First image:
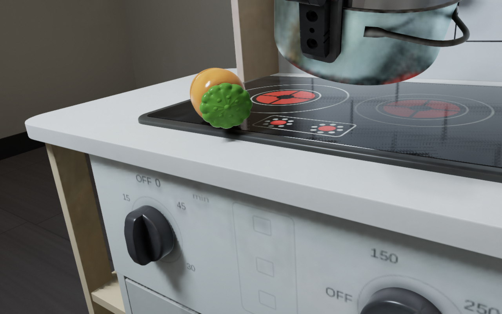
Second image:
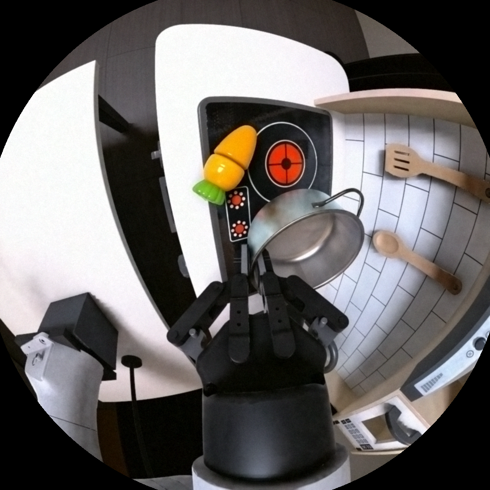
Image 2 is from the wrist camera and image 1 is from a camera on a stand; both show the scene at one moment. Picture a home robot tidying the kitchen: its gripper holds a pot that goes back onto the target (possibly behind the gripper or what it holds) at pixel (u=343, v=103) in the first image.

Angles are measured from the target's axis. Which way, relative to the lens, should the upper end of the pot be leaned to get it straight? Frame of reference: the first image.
Away from the lens
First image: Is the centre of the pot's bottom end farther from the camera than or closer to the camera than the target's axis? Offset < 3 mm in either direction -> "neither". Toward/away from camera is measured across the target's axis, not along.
closer
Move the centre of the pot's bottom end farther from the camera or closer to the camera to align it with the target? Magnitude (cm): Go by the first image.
1.9 cm farther
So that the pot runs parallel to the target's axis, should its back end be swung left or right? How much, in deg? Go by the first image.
8° left
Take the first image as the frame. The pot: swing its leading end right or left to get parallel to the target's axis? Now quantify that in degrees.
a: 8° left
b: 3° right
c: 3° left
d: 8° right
d
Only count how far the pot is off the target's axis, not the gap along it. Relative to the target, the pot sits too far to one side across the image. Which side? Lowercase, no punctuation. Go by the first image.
right
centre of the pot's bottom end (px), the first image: [351, 50]
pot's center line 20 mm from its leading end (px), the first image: [356, 22]
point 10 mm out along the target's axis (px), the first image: [343, 90]
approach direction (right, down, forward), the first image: [0.07, 0.93, 0.35]
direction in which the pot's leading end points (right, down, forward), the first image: [-0.01, 0.76, 0.65]
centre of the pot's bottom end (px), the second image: [293, 229]
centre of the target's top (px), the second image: [284, 206]
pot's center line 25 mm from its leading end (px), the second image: [302, 244]
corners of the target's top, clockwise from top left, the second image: [204, 102], [330, 115], [319, 265], [231, 300]
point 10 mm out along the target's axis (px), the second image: [288, 208]
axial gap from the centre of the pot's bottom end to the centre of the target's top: 4.2 cm
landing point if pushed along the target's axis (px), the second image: [274, 217]
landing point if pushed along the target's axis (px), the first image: [351, 109]
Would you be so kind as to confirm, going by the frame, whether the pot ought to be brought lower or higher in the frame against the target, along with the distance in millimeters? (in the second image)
Higher, 19 mm
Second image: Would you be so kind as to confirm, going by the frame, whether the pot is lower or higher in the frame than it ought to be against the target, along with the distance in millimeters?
Lower, 19 mm
